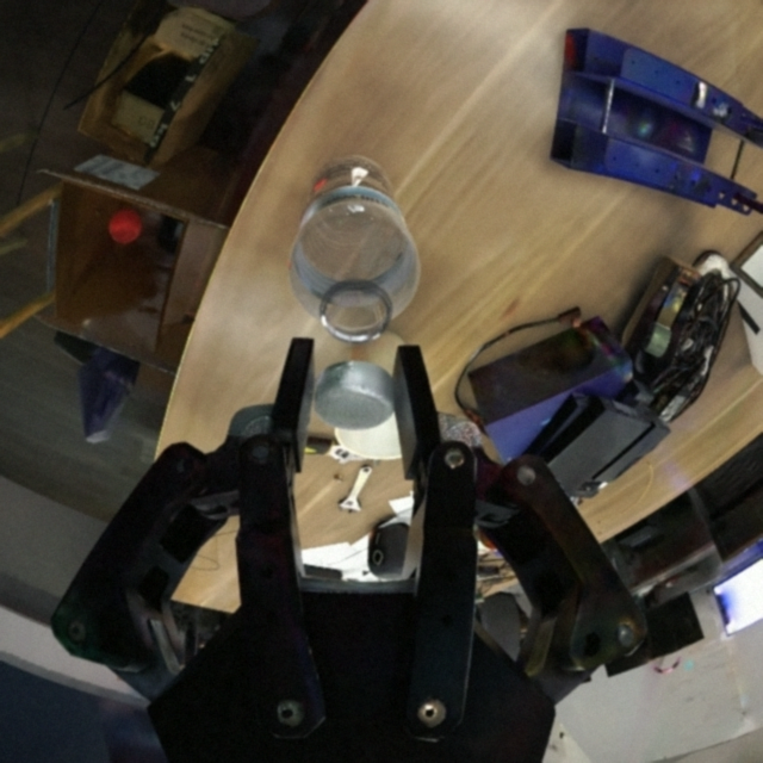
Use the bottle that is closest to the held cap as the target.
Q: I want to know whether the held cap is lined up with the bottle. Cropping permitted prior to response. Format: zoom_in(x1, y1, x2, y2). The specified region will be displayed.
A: zoom_in(270, 260, 450, 440)
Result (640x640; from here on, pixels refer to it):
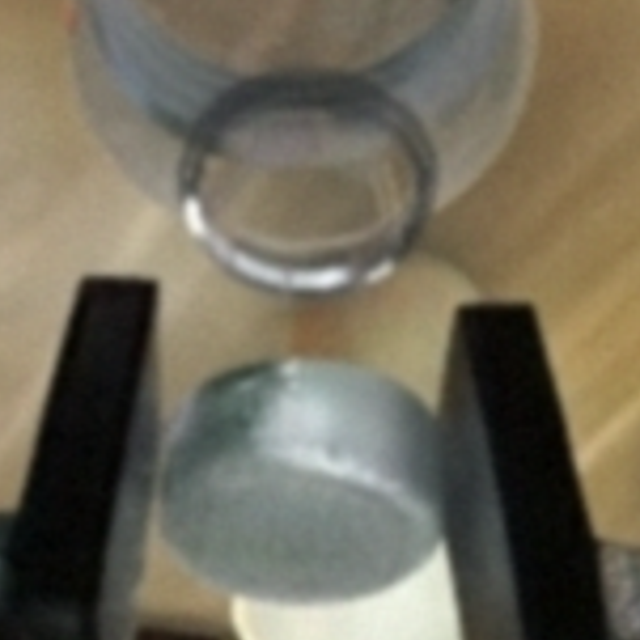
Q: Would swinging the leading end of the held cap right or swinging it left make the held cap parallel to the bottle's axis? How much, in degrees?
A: left, 1 degree
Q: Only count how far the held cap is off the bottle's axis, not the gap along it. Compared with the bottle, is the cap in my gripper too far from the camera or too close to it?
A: It's too far from the camera.
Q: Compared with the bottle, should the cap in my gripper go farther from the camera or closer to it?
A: It should go closer to the camera.
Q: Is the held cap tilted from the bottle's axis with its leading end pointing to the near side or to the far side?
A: near side
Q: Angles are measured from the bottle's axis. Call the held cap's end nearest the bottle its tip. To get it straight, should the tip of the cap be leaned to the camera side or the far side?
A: Lean it 11° to the far side.
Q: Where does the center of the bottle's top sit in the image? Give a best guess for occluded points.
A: (303, 232)
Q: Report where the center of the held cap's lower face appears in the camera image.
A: (303, 443)
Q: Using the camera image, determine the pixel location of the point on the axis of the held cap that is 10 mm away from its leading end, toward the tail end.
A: (303, 536)
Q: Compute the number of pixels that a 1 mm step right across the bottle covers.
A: 9.4
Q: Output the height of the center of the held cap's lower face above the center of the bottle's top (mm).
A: 28 mm
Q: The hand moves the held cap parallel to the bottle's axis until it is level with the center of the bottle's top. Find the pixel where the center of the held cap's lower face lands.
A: (299, 263)
